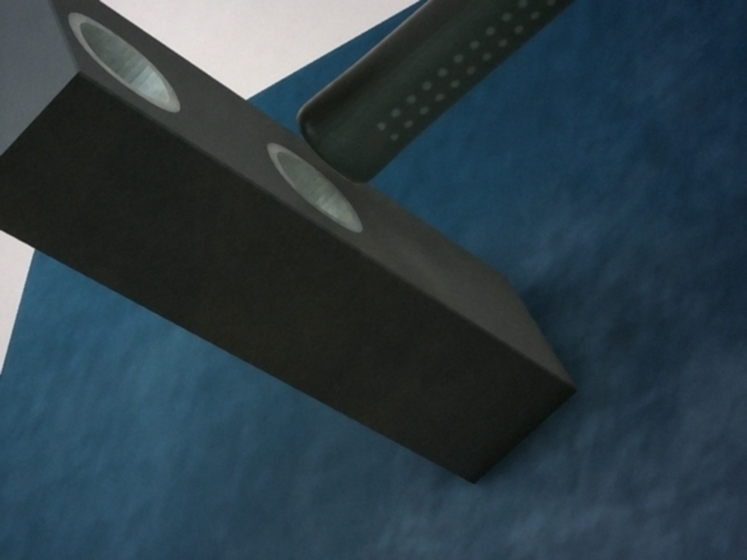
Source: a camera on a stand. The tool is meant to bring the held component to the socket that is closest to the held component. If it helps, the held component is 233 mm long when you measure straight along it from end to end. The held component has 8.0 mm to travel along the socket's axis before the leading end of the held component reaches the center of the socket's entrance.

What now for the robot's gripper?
Swing the held component's tail end 4 degrees left, pivoting on its leading end. Move the held component 3.9 mm right and 1.2 mm to the far side. Then slide it straight in.
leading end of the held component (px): (326, 152)
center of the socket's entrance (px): (315, 187)
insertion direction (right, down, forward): [-0.69, 0.67, 0.26]
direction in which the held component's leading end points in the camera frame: [-0.74, 0.62, 0.26]
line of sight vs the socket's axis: 76 degrees
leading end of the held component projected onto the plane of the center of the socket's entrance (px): (302, 176)
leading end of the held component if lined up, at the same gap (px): (339, 163)
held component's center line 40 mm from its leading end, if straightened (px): (449, 28)
